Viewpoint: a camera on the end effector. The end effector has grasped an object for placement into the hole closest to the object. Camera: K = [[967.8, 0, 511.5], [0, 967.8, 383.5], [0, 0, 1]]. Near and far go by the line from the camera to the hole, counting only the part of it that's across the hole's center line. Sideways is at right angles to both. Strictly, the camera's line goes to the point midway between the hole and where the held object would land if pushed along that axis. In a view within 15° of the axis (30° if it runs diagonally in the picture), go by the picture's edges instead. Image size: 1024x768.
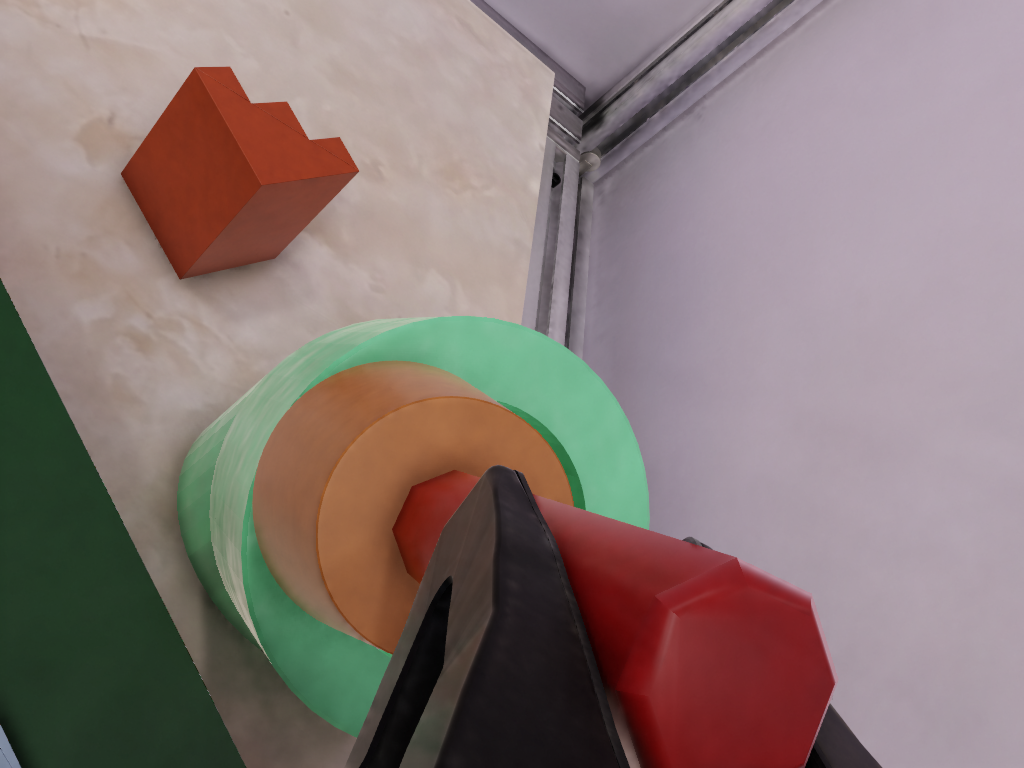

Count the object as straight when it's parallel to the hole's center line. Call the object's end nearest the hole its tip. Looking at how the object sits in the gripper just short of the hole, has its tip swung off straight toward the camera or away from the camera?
Its tip has swung 8° away from the camera.
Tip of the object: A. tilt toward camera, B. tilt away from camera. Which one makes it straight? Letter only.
A
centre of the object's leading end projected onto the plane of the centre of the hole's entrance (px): [389, 495]
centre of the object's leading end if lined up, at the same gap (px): [473, 538]
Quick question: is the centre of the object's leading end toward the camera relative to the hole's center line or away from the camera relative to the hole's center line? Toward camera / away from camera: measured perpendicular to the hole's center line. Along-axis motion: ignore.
toward
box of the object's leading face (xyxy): [252, 361, 526, 637]
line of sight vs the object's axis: 13°
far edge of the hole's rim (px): [571, 588]
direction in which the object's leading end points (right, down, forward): [-0.31, 0.01, 0.95]
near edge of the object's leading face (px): [269, 435]
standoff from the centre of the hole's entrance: 5 mm
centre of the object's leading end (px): [395, 498]
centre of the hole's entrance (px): [465, 535]
